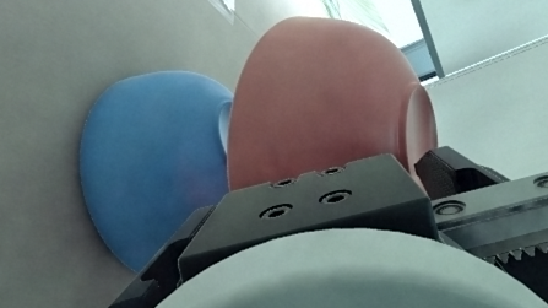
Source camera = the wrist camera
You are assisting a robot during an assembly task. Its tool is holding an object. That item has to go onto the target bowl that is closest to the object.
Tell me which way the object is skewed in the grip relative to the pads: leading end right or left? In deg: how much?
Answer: left, 59 degrees
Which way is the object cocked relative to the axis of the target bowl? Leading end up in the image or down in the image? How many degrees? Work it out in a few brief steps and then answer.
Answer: Leading end at (314, 140)
50 mm back along its center line: (406, 141)
If it were straight, that would be at (403, 106)
The difference has a component of 31.4 px down in the image
At about 2.12 px/mm, that's 31.4 / 2.12 = 14.8 mm
Its back end leans asin(14.8 / 50) = 17° that way, so its leading end points up in the image
=> up, 17 degrees
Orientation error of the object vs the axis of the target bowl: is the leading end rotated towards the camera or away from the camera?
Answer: away
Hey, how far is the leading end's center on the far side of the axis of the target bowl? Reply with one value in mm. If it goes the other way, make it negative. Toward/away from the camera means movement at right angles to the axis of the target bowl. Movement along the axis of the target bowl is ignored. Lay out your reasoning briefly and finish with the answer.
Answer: Leading end at (314, 140), target bowl at (242, 139)
Gap along the axis ≈ 53.2 mm
Pushed straight on, it lands at (230, 173)
Its miss has a component of 22.6 px towards the camera
Scale that way ≈ 0.84 px/mm
Offset = 22.6 / 0.84 = 26.9 mm
=> -26.9
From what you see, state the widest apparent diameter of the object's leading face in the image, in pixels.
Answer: 268 px
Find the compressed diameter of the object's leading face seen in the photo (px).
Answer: 140 px
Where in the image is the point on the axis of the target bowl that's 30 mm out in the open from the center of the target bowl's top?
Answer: (284, 122)
